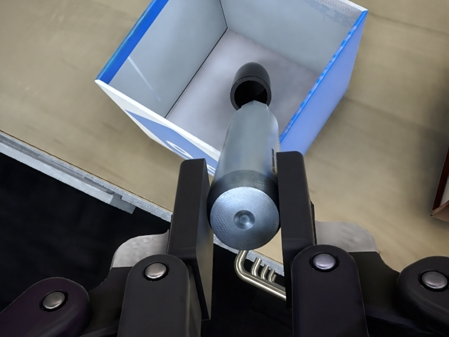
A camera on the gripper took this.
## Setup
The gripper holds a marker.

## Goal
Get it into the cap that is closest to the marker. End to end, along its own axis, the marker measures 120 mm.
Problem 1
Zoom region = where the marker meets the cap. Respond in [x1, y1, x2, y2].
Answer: [220, 50, 350, 180]
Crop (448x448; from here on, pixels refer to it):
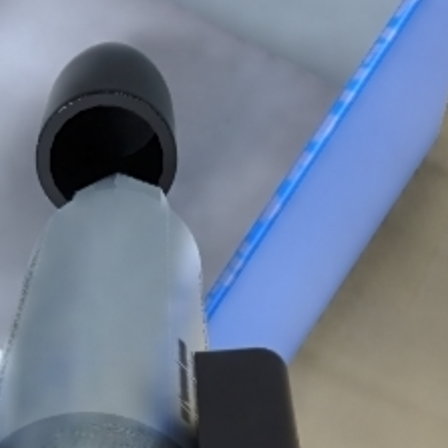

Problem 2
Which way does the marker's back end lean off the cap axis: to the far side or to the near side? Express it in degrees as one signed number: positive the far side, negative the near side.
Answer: -6

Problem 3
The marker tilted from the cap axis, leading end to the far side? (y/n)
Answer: yes

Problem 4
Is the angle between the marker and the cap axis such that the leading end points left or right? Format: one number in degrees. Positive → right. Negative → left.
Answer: 1

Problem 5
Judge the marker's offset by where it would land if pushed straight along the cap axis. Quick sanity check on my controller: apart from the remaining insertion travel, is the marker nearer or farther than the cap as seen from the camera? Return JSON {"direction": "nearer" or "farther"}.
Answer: {"direction": "nearer"}

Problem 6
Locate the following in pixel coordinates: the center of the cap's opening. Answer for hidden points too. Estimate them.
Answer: (106, 161)

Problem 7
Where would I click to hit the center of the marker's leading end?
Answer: (120, 232)

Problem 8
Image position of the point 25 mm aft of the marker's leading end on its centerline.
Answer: (115, 277)

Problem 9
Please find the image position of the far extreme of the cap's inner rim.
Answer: (102, 216)

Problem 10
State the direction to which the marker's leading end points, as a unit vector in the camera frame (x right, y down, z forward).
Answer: [0.08, -0.32, 0.94]

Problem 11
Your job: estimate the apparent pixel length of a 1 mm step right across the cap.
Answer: 6.4

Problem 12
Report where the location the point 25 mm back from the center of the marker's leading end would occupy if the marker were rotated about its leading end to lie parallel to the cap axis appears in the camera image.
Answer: (116, 298)

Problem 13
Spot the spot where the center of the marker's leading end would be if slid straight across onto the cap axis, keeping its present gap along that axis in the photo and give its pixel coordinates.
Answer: (100, 235)

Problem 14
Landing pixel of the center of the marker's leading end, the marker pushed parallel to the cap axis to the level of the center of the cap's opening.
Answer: (123, 157)
